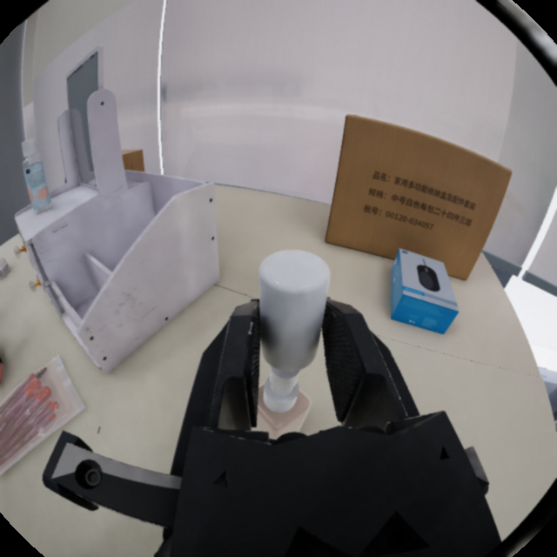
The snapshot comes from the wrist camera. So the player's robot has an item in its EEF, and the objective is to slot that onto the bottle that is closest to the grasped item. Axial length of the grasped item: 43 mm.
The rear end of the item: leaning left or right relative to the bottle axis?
Left

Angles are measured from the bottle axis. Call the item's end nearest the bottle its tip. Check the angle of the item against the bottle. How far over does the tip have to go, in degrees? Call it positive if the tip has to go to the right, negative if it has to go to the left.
-4°

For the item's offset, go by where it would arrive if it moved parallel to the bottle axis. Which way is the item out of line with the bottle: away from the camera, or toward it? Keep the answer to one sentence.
It is out of line toward the camera.

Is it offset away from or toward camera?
Toward

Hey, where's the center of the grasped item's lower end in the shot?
(289, 348)

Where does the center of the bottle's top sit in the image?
(285, 365)

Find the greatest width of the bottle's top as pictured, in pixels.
30

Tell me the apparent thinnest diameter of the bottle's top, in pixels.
24

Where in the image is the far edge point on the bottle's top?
(288, 353)

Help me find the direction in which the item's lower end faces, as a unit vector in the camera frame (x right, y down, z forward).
[-0.02, 0.80, 0.59]

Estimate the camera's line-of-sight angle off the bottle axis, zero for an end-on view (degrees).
33

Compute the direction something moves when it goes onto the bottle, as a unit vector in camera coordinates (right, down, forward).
[-0.08, 0.79, 0.61]

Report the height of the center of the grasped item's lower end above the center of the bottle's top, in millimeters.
16

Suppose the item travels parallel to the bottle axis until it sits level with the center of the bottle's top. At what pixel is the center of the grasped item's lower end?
(285, 368)

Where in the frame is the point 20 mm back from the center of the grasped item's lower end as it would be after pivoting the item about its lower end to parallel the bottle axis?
(294, 316)

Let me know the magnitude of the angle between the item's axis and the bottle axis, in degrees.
4
